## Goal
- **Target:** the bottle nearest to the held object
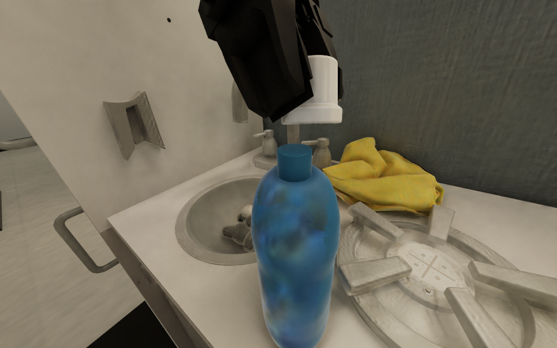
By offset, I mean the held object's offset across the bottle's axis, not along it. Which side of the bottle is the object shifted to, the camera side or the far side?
The far side, 6 mm.

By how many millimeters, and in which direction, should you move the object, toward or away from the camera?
6 mm toward the camera

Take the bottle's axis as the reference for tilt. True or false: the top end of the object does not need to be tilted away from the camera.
True

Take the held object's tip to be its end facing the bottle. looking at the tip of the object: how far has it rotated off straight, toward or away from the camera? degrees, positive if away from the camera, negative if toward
-14°

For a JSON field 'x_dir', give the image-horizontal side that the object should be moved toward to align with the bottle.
left

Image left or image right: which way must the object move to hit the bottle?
Image left
